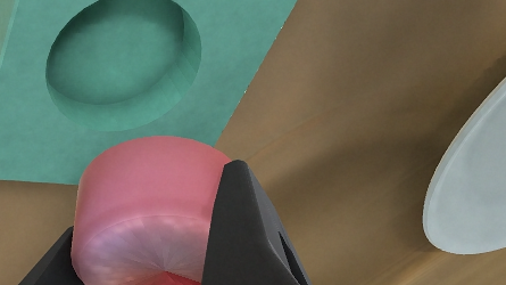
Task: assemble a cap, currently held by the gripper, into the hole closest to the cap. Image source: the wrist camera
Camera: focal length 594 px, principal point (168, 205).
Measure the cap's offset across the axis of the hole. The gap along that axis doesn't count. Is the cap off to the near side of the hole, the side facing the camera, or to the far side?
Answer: far

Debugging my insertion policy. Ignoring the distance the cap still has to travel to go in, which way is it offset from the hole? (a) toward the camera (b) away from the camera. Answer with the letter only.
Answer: b

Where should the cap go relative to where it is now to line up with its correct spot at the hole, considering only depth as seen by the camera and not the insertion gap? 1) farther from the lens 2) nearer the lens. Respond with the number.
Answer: 2

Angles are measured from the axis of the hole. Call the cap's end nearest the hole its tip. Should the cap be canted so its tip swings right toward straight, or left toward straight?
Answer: Left

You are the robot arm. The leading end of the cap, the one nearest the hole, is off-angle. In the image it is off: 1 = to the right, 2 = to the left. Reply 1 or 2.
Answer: 1

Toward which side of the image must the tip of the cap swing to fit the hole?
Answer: Left

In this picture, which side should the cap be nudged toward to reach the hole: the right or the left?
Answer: It should be nudged toward the right.

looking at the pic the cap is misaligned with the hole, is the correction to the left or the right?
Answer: to the right

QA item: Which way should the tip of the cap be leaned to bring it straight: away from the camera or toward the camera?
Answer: The tip should be leaned 7° toward the camera.

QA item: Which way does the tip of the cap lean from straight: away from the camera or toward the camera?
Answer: The tip leans 7° away from the camera.

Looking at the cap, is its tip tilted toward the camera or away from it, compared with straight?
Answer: away
